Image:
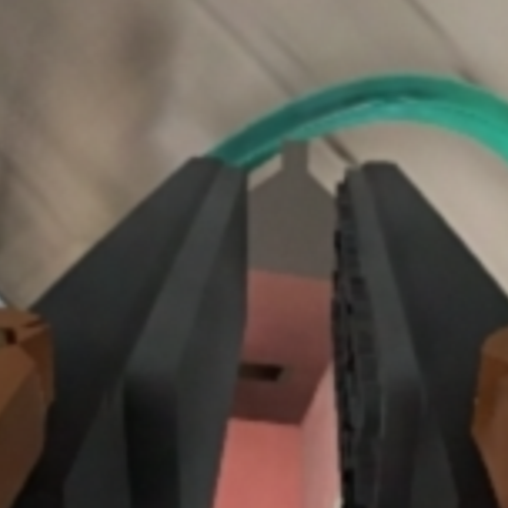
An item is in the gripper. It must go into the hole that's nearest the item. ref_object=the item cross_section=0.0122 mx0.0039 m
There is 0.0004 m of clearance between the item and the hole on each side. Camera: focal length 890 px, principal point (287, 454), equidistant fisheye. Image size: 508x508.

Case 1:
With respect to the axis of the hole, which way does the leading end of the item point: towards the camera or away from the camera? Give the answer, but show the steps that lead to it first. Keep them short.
If it were straight, the item would be seen about 71° from end-on
It's seen about 56° from end-on
Its rear end leans 71 - 56 = 15° towards the camera, so its leading end points away from the camera
Answer: Away

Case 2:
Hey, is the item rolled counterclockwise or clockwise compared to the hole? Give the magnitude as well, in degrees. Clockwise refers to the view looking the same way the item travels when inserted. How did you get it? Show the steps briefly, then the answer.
Across its leading end, its midline runs from (242, 276) to (337, 289)
Matched to the hole, that would run from (242, 276) to (337, 289)
So it's rolled about 0°
Answer: 0 deg

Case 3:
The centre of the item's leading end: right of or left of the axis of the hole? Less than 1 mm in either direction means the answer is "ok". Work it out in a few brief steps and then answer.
Leading end at (289, 282), hole at (231, 369)
Gap along the axis ≈ 11.5 mm
Pushed straight in, it lands at (288, 366)
Its miss has a component of 57.2 px right
Scale that way ≈ 7.71 px/mm
Offset = 57.2 / 7.71 = 7.4 mm
Answer: Right

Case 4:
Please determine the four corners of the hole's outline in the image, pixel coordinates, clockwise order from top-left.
(189, 357), (284, 366), (276, 381), (178, 371)

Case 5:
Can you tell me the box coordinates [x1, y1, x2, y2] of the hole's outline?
[178, 357, 284, 381]

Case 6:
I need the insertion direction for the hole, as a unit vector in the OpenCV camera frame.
[-0.01, 0.87, 0.49]

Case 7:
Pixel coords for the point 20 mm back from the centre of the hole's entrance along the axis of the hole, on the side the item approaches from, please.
(228, 218)

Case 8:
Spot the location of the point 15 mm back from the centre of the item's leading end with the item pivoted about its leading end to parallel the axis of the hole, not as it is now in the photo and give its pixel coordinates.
(290, 165)
